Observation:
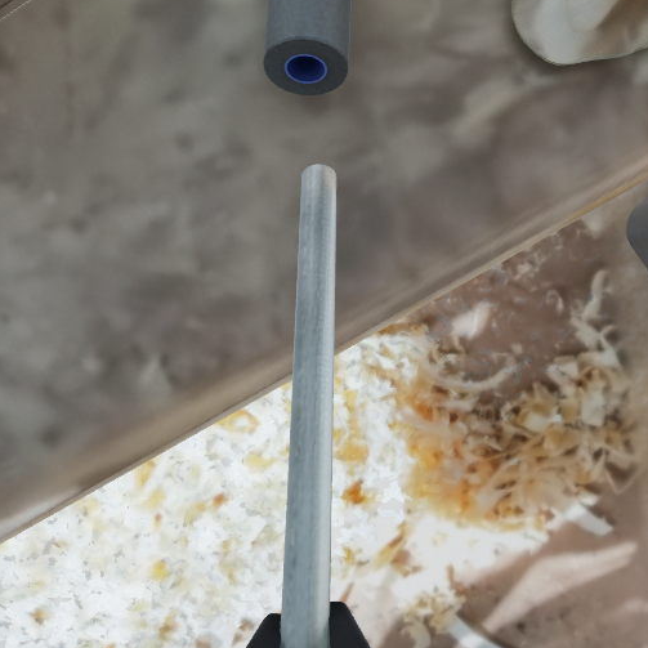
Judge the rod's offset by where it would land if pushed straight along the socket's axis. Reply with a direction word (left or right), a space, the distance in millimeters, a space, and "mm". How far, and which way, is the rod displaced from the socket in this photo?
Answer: right 5 mm
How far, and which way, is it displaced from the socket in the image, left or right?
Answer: 5 mm right
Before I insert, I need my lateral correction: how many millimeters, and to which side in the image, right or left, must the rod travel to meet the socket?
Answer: 5 mm, left
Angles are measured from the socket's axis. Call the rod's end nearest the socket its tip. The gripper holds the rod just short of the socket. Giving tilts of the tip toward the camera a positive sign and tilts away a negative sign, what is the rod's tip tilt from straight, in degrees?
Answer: -16.6°
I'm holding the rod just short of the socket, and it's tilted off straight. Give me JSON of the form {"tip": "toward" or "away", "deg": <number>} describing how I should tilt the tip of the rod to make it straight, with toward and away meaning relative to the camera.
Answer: {"tip": "toward", "deg": 16.6}
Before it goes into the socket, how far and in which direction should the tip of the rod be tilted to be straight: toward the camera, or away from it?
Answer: 16.6° toward the camera
